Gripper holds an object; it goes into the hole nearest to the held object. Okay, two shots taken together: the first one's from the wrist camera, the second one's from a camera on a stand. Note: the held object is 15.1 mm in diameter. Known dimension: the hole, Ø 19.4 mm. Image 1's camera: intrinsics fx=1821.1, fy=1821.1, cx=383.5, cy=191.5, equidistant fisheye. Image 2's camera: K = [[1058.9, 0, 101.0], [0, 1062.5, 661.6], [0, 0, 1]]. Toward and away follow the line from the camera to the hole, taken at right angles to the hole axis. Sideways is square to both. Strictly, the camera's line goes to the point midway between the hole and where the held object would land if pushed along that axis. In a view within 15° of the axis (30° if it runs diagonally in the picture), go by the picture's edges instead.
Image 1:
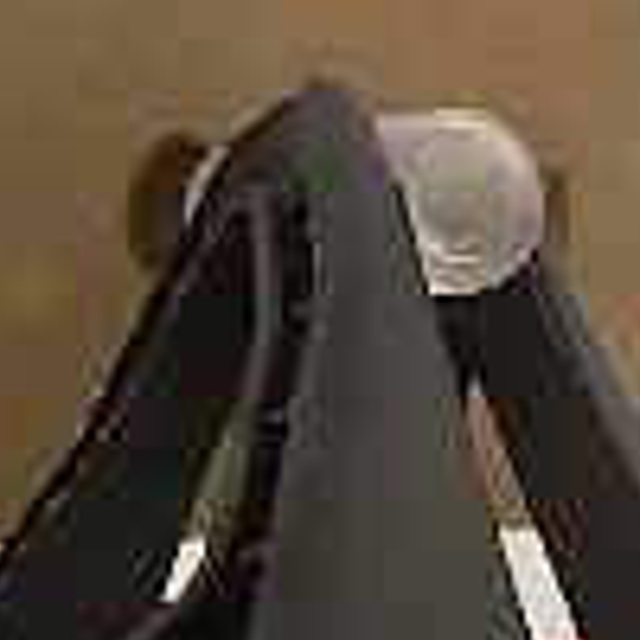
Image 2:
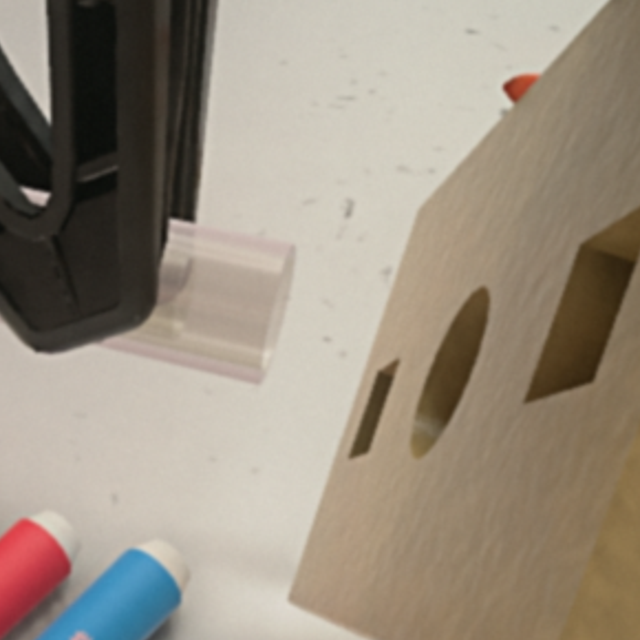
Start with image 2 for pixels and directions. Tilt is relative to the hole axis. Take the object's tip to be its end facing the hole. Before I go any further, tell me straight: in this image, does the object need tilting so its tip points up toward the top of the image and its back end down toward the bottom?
No
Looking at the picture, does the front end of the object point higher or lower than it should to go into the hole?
higher
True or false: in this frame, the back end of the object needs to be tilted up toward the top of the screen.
True
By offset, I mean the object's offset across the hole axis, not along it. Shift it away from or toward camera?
Away
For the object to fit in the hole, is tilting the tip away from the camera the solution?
Yes
